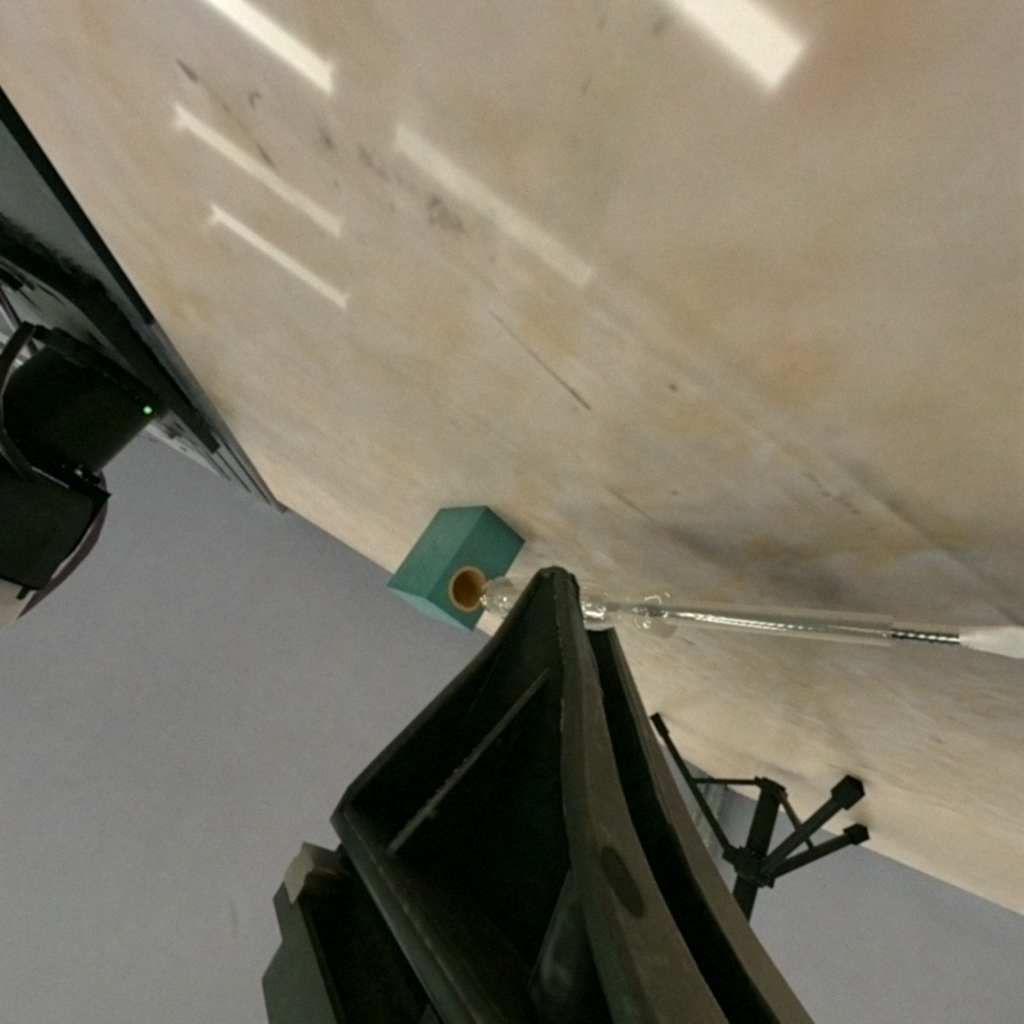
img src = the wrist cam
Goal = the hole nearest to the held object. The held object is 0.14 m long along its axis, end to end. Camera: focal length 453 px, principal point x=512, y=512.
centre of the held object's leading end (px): x=492, y=595
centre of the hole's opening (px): x=468, y=589
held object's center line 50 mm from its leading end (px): x=591, y=604
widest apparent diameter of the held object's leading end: 34 px
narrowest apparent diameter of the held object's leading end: 27 px
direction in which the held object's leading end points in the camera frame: [-0.61, 0.10, 0.79]
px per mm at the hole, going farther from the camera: 2.0
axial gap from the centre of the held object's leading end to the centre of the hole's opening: 28.9 mm
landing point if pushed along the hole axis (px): x=455, y=587
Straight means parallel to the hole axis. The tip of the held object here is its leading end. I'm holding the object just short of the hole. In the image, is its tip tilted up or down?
Down
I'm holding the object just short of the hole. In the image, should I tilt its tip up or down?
Up
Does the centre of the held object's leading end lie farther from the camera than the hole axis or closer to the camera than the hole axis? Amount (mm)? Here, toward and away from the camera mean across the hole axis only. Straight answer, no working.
closer, 6.4 mm
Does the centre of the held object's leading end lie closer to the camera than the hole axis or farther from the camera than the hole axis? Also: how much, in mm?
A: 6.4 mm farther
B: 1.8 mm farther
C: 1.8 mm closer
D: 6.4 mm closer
D
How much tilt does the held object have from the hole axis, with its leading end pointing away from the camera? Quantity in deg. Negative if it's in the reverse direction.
-1.0
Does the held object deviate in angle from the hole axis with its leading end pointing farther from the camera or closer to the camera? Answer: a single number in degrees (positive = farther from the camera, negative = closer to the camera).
-1.0
